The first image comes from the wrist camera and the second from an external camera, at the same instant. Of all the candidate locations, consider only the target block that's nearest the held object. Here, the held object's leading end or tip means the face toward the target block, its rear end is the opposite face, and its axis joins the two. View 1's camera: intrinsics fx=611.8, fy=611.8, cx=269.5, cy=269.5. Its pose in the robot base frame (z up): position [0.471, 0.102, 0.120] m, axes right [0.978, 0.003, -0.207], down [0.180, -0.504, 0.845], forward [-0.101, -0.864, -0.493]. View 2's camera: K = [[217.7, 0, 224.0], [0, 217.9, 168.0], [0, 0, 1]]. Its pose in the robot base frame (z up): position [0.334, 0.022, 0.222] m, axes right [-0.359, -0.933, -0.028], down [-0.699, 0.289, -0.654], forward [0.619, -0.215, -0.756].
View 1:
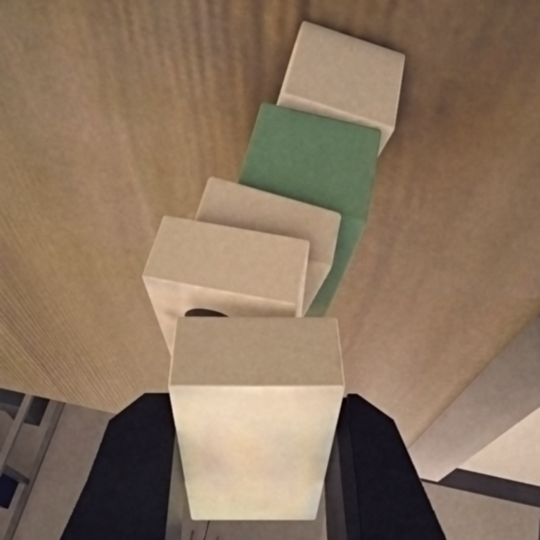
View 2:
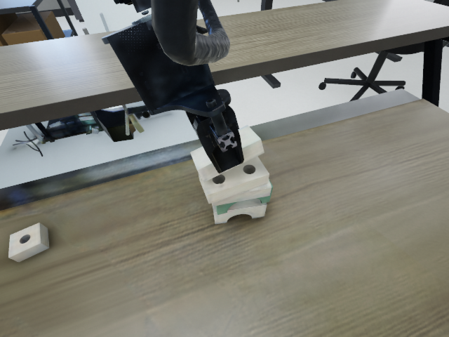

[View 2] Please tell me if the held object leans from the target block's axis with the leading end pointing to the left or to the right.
Right
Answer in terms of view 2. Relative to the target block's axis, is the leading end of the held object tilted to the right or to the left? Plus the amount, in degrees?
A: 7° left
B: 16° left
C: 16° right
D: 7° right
C
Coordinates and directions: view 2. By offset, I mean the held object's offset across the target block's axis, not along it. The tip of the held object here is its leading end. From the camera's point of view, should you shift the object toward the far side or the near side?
The near side
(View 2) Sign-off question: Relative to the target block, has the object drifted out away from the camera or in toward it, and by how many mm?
Out away from the camera, 7.8 mm
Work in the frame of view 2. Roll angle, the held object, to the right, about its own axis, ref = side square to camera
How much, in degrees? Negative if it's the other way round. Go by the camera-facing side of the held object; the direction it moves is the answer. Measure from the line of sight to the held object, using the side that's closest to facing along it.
7
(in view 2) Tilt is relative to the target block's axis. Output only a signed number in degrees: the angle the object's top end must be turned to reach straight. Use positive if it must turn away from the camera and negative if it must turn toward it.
-7
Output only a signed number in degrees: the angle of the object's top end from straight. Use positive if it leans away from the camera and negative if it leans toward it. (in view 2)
7
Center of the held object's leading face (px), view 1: (254, 399)
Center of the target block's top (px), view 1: (226, 353)
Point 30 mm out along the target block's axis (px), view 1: (190, 488)
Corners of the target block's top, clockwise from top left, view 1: (139, 275), (297, 305), (288, 407), (179, 385)
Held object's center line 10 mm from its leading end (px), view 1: (254, 442)
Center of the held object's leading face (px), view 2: (229, 158)
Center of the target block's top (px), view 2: (233, 172)
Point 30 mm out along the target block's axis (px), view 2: (233, 148)
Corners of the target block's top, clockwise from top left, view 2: (197, 170), (255, 152), (270, 174), (207, 195)
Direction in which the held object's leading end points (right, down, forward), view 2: [0.31, 0.71, 0.63]
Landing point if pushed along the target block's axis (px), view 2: (229, 165)
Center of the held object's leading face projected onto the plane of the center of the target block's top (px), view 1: (264, 359)
